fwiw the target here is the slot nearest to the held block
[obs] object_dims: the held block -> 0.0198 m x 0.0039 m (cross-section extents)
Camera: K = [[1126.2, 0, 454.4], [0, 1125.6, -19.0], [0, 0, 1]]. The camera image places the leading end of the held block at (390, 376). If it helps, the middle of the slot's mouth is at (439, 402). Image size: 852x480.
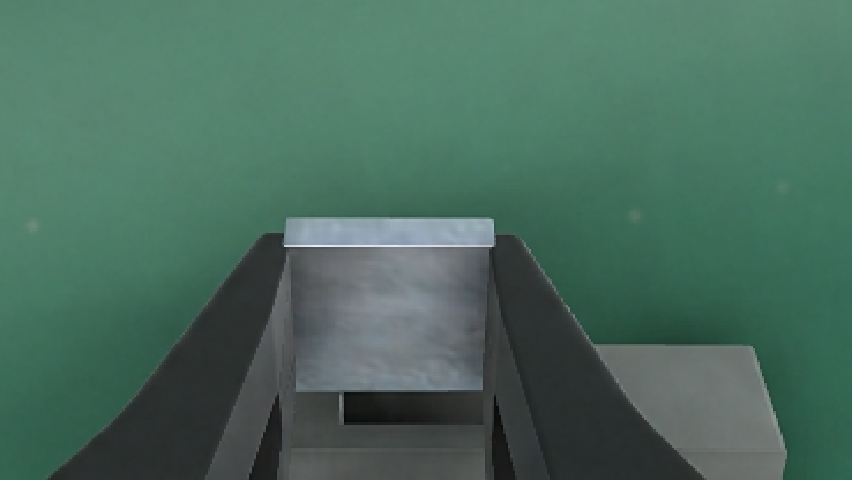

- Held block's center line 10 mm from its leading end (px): (389, 306)
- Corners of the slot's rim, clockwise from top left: (341, 381), (537, 382), (541, 424), (337, 424)
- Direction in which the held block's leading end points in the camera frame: [-0.03, 0.86, 0.50]
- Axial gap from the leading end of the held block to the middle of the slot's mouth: 7.0 mm
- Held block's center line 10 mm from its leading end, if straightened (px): (389, 303)
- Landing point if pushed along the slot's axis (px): (390, 423)

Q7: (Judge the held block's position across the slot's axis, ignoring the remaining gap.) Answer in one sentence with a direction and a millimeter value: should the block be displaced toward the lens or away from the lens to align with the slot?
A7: It should be displaced 2.7 mm away from the lens.

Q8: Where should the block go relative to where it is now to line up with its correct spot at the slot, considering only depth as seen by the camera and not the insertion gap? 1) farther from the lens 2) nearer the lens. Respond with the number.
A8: 1

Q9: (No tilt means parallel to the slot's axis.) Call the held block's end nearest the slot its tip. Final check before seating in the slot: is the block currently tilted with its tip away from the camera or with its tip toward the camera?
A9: It is tilted with its tip 2° away from the camera.

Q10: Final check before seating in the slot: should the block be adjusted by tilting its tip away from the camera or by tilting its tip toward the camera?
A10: It should be adjusted by tilting its tip 2° toward the camera.
